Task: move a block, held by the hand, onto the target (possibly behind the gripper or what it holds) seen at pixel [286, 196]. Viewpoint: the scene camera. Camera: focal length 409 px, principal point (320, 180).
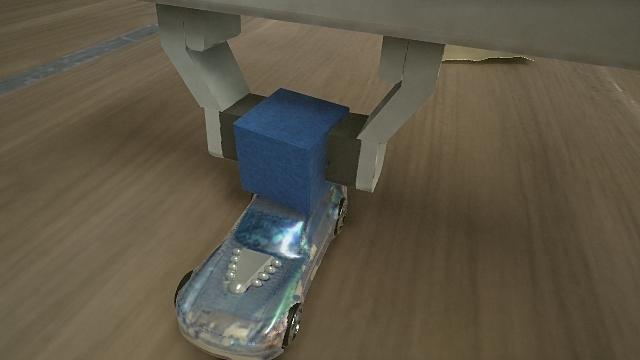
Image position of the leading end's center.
(294, 179)
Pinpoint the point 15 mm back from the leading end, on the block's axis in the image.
(293, 142)
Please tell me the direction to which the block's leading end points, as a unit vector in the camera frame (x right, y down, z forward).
[-0.02, 0.76, 0.65]
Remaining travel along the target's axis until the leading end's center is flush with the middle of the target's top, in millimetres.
2.0 mm
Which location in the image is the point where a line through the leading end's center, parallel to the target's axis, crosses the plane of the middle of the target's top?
(294, 184)
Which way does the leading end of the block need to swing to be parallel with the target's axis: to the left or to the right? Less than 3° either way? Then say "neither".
neither
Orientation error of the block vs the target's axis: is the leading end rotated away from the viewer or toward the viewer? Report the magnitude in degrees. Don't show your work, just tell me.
5° away
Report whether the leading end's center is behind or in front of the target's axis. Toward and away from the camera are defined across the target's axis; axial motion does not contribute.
behind
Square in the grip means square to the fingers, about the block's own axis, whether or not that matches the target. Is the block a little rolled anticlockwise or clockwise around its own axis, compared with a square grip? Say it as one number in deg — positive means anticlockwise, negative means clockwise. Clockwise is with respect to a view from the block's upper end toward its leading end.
-10
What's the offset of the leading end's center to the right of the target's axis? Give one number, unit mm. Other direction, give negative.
+2.7
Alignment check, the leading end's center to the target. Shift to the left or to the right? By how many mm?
2.7 mm left
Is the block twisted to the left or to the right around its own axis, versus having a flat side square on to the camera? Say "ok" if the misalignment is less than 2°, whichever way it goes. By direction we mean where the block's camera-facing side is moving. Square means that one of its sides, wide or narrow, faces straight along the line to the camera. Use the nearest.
left
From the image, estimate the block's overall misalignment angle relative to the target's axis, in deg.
5
